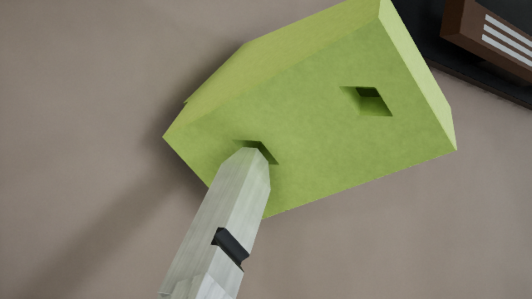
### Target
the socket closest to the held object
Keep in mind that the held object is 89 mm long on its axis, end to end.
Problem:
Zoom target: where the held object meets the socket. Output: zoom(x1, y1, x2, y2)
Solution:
zoom(200, 100, 380, 280)
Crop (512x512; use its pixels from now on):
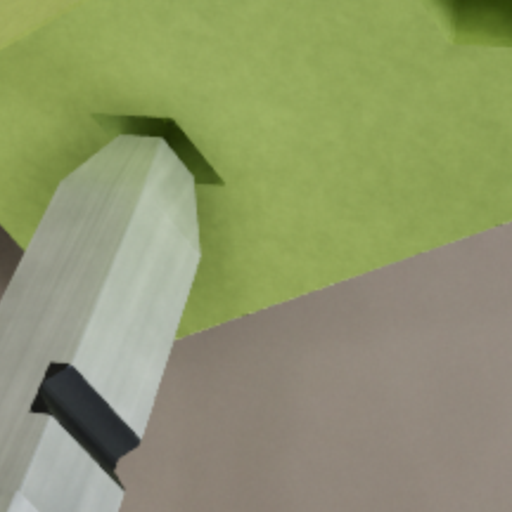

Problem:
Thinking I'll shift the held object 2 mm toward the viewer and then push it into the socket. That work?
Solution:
Not yet. That move goes the wrong way. Tilt the held object's back end 3° away from the viewer, pivoting on its leading end. Move the held object 2 mm away from the viewer. Then guide it straight in.
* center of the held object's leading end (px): [157, 155]
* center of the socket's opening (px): [158, 149]
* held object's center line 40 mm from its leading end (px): [51, 414]
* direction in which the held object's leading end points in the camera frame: [0.21, -0.56, 0.80]
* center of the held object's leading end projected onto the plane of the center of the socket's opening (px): [163, 139]
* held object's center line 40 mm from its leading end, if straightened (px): [41, 424]
